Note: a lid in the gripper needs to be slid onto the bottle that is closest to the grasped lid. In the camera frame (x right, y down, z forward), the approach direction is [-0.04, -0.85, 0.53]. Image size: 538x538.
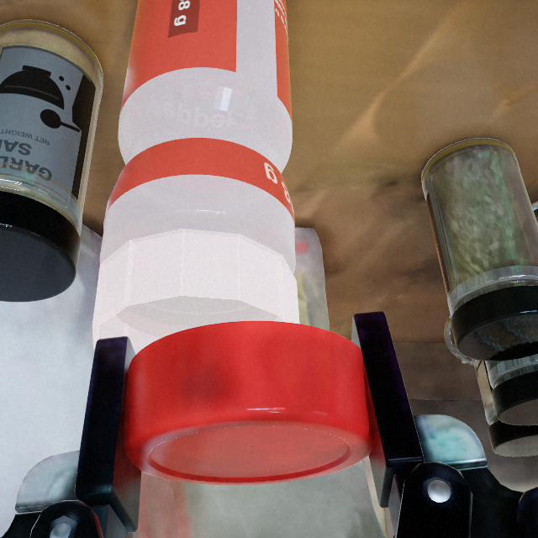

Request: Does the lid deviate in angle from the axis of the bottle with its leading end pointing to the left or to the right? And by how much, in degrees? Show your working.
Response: Leading end at (248, 373)
10 mm back along its center line: (249, 415)
If it were straight, that would be at (249, 415)
The difference has a component of 0.0 px to the right
At about 4.48 px/mm, that's 0.0 / 4.48 = 0.0 mm
Its tail end leans asin(0.0 / 10) = 0° that way
=> 0°
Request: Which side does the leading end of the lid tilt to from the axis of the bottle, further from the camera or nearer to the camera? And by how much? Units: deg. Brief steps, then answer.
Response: Leading end at (248, 373)
10 mm back along its center line: (249, 415)
If it were straight, that would be at (249, 415)
The difference has a component of 0.0 px nearer to the camera
At about 1.46 px/mm, that's 0.0 / 1.46 = 0.0 mm
Its tail end leans asin(0.0 / 10) = 0° that way
=> 0°
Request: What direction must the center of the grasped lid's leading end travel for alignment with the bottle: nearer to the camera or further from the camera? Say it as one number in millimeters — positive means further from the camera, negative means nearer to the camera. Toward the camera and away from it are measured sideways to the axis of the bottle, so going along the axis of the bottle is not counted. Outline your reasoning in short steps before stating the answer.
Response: Leading end at (248, 373), bottle at (196, 343)
Gap along the axis ≈ 6.9 mm
Pushed straight on, it lands at (248, 346)
Its miss has a component of 2.9 px further from the camera
Scale that way ≈ 1.79 px/mm
Offset = 2.9 / 1.79 = 1.6 mm
=> -1.6
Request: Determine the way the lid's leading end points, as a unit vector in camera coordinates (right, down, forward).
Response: [-0.04, -0.85, 0.53]
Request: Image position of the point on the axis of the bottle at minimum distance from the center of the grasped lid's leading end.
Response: (196, 371)
